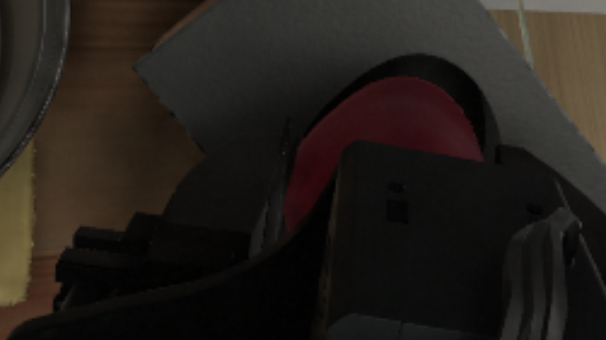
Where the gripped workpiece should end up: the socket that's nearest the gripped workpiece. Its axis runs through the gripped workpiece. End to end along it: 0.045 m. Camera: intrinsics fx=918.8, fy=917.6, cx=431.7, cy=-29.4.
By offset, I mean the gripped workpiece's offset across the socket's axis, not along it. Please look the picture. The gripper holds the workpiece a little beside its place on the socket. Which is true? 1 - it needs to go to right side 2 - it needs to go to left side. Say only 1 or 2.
1
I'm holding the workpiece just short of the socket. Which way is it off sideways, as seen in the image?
Left.
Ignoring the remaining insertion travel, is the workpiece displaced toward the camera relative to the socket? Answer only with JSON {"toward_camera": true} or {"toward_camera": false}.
{"toward_camera": false}
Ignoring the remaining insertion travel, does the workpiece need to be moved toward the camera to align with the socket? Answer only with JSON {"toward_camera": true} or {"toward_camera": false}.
{"toward_camera": true}
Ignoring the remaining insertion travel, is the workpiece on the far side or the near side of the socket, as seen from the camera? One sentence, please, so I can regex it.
It is on the far side.
